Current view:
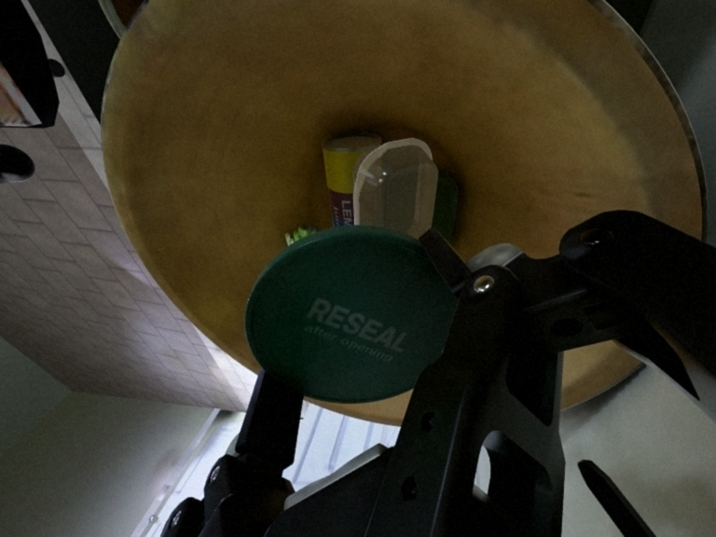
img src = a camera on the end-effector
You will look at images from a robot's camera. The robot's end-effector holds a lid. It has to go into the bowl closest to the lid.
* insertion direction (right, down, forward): [0.26, -0.61, 0.75]
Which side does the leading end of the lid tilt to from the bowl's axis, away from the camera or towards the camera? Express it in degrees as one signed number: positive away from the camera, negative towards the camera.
14.8
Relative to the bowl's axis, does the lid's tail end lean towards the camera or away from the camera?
towards
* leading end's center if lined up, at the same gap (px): [321, 357]
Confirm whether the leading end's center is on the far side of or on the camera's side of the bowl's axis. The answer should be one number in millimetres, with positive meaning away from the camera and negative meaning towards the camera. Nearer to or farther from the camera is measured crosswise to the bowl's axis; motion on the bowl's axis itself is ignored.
-36.1
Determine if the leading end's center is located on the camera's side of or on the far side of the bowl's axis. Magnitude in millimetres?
camera's side, 36.1 mm
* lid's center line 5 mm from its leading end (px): [357, 330]
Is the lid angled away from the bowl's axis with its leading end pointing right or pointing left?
left
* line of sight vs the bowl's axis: 47.9°
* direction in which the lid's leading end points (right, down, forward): [-0.06, -0.49, 0.87]
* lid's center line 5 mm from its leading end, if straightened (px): [353, 331]
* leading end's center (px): [356, 322]
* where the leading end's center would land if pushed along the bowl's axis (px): [377, 262]
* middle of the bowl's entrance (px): [346, 298]
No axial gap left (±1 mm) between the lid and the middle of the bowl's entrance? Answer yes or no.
no
